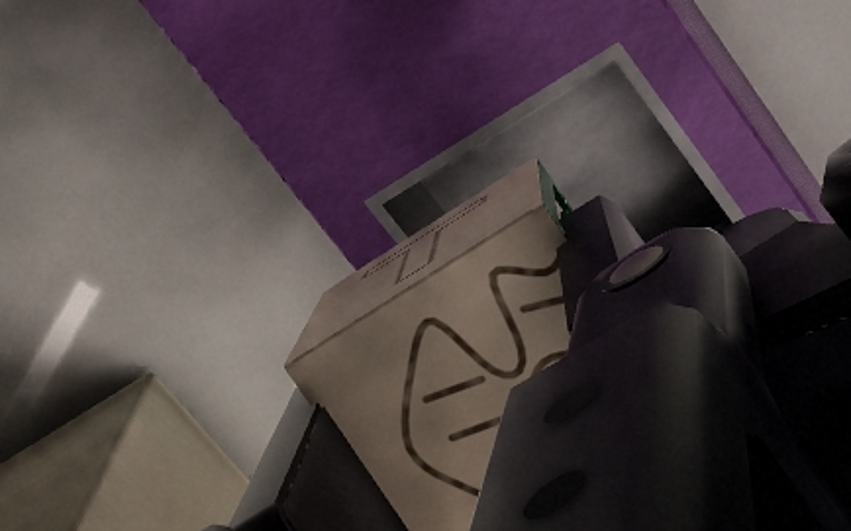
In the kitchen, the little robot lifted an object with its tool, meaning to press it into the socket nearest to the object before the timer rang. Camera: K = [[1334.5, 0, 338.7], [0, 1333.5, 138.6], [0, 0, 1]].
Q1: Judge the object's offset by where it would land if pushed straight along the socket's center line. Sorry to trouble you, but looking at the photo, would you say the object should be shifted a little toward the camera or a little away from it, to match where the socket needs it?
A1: toward

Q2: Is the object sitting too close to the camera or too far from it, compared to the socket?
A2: Too far

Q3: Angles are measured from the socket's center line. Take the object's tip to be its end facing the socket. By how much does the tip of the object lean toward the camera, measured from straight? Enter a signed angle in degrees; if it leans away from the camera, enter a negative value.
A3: -14°

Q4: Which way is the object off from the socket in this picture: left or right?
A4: left

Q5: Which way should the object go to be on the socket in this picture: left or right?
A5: right
